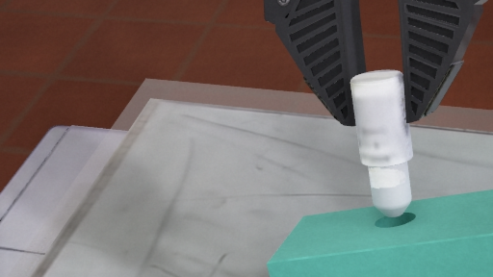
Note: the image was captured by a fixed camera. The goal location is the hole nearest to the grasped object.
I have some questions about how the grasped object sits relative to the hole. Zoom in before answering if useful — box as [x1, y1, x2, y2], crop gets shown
[273, 57, 493, 277]
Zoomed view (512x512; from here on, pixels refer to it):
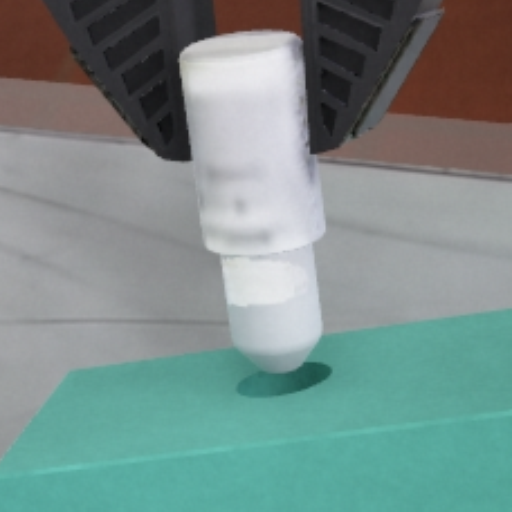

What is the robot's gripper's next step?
Tilt the grasped object's back end 5 degrees left and 3 degrees farther from the camera, pivoting on its leading end. Then push it straight in.
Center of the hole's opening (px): [283, 379]
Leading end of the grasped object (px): [281, 367]
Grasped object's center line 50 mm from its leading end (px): [241, 56]
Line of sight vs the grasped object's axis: 70 degrees
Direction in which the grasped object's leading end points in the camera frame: [0.16, 0.95, 0.26]
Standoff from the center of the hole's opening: 1.9 mm
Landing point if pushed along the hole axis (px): [283, 378]
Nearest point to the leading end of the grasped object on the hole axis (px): [281, 367]
